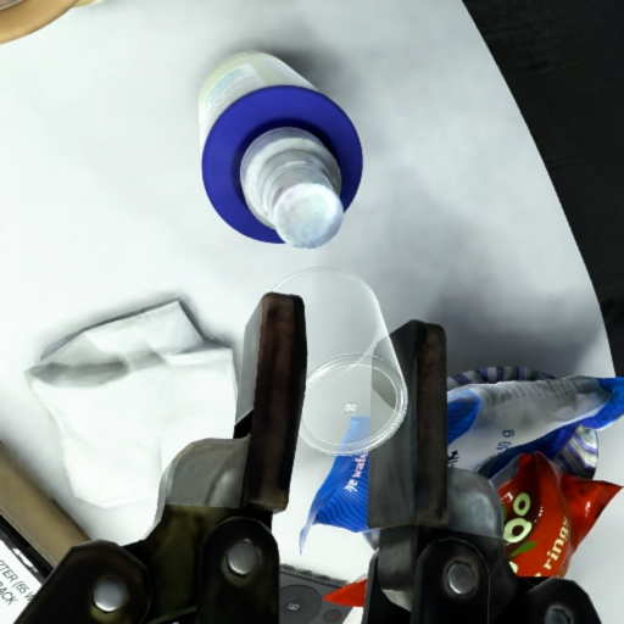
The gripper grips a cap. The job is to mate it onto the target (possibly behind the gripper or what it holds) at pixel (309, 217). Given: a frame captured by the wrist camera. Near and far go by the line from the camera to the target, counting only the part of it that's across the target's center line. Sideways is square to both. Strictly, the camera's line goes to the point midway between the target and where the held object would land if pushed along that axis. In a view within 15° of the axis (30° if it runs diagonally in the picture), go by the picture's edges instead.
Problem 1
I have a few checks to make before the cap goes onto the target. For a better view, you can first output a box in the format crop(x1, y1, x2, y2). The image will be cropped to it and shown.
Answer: crop(120, 120, 450, 450)
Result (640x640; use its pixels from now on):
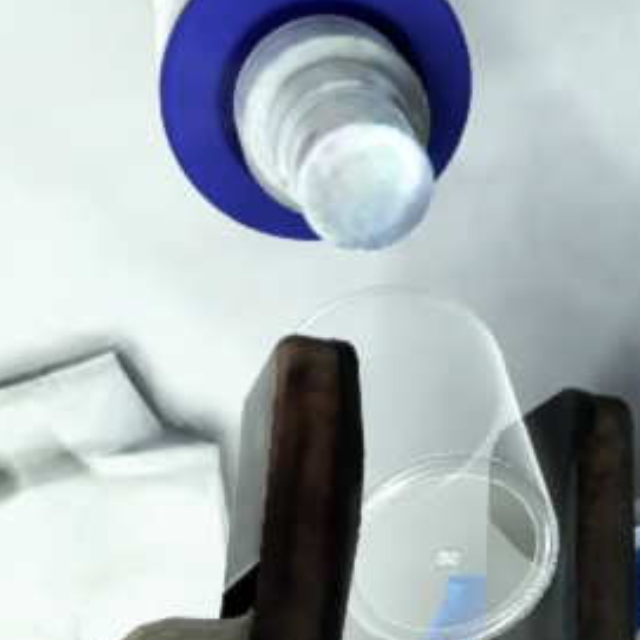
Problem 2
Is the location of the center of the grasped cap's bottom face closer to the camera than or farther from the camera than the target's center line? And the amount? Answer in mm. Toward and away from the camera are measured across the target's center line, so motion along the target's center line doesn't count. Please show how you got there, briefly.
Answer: Leading end at (386, 398), target at (367, 189)
Gap along the axis ≈ 30.1 mm
Pushed straight on, it lands at (348, 299)
Its miss has a component of 92.7 px farther from the camera
Scale that way ≈ 7.24 px/mm
Offset = 92.7 / 7.24 = 12.8 mm
Answer: 12.8 mm farther
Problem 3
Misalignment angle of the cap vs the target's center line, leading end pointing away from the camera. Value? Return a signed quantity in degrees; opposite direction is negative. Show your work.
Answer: Leading end at (386, 398)
30 mm back along its center line: (442, 542)
If it were straight, that would be at (440, 538)
The difference has a component of 4.0 px farther from the camera
At about 9.14 px/mm, that's 4.0 / 9.14 = 0.4 mm
Its tail end leans asin(0.4 / 30) = 1° that way, so its leading end points closer to the camera
Answer: -1
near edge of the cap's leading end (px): (338, 295)
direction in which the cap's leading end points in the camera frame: [-0.16, -0.42, 0.89]
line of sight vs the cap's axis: 28°
